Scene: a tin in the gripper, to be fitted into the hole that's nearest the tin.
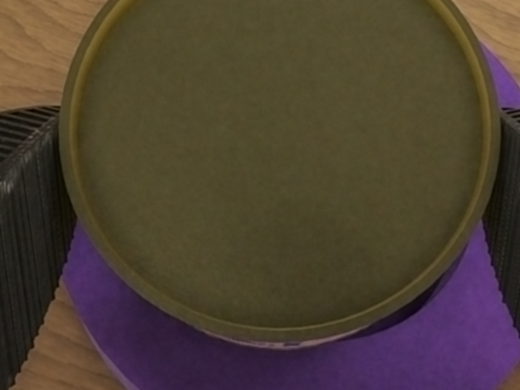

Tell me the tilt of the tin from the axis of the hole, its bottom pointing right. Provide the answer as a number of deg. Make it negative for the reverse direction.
4
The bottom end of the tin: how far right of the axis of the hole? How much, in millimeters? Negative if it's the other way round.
-7.9
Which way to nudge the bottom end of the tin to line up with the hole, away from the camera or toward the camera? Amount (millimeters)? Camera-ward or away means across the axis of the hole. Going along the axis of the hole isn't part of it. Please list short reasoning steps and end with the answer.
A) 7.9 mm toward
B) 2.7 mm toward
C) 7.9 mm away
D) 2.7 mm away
Bottom at [281, 170], hole at [318, 172]
Gap along the axis ≈ 11.7 mm
Pushed straight in, it lands at [275, 190]
Its miss has a component of 31.3 px toward the camera
Scale that way ≈ 3.96 px/mm
Offset = 31.3 / 3.96 = 7.9 mm
=> C
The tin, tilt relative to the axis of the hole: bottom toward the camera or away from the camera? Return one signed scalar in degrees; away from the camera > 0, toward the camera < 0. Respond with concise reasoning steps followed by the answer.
If it were straight, the tin would be seen about 24° from end-on
It's seen about 14° from end-on
Its top leans 24 - 14 = 10° toward the camera, so its bottom points away from the camera
=> 10
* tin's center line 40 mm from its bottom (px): [282, 111]
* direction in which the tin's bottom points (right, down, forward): [-0.04, 0.34, 0.94]
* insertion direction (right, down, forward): [-0.16, 0.47, 0.87]
